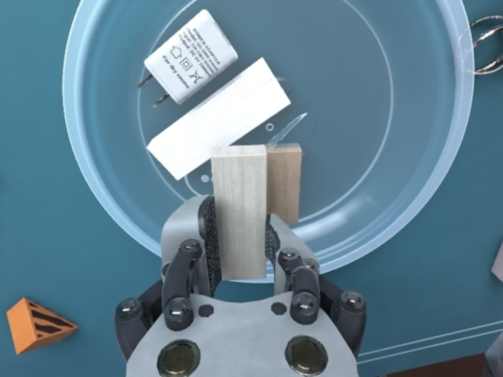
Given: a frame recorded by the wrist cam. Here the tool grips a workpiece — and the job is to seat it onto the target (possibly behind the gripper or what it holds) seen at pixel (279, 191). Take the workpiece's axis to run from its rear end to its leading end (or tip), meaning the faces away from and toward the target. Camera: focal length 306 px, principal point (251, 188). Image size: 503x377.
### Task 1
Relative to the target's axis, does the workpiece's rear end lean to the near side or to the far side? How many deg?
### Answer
near side, 1°

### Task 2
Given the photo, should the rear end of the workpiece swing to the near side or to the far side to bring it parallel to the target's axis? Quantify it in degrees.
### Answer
far side, 1°
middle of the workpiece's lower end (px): (241, 211)
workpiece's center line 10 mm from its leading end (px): (241, 220)
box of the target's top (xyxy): [257, 150, 302, 226]
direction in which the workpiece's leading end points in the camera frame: [-0.03, -0.49, 0.87]
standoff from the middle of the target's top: 21 mm
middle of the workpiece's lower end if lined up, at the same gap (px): (283, 207)
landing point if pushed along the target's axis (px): (241, 194)
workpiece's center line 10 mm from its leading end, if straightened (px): (241, 220)
